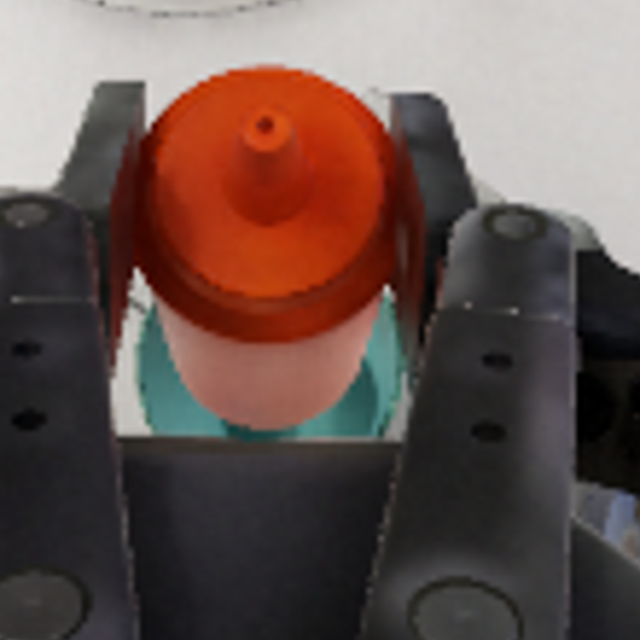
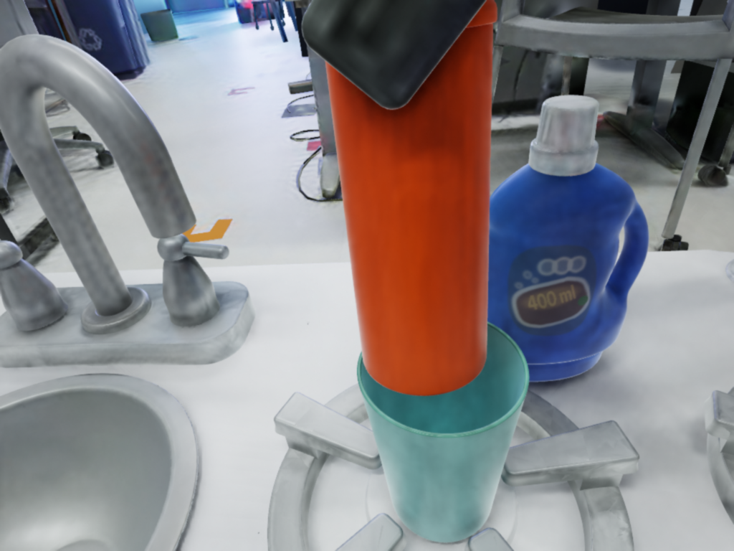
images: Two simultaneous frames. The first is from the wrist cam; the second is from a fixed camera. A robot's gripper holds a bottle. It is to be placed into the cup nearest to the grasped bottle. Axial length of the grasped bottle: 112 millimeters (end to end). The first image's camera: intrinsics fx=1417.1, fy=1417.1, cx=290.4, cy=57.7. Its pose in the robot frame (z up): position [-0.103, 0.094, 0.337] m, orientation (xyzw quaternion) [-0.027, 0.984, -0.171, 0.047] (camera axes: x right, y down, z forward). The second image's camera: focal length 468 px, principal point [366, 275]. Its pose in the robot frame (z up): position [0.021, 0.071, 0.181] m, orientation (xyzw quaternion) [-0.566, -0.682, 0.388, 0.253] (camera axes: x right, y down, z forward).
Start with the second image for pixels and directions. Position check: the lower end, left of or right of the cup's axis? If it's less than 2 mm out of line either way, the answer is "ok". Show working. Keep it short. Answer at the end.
Lower end at [423, 354], cup at [440, 364]
Gap along the axis ≈ 3.5 mm
Pushed straight in, it lands at [424, 363]
Its miss has a component of 16.6 px left
Scale that way ≈ 3.48 px/mm
Offset = 16.6 / 3.48 = 4.8 mm
=> left

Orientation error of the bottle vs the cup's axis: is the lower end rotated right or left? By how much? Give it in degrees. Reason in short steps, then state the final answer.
Lower end at [423, 354]
50 mm back along its center line: [414, 187]
If it were straight, that would be at [418, 195]
The difference has a component of 4.5 px left
At about 4.37 px/mm, that's 4.5 / 4.37 = 1.0 mm
Its back end leans asin(1.0 / 50) = 1° that way, so its lower end points right
=> 1° right

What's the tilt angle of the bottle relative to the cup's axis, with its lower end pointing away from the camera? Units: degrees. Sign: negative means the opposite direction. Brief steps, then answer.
If it were straight, the bottle would be seen about 45° from end-on
It's seen about 51° from end-on
Its back end leans 51 - 45 = 6° away from the camera, so its lower end points towards the camera
=> -6
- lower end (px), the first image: [267, 329]
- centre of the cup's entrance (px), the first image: [268, 359]
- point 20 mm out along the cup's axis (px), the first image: [256, 342]
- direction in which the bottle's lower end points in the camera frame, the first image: [-0.01, 0.37, 0.93]
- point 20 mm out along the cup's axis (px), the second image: [440, 311]
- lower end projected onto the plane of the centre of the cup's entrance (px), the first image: [269, 332]

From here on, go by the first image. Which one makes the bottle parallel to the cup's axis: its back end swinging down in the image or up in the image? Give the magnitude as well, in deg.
2° down

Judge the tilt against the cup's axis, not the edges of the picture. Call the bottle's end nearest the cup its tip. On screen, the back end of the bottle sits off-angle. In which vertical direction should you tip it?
Down
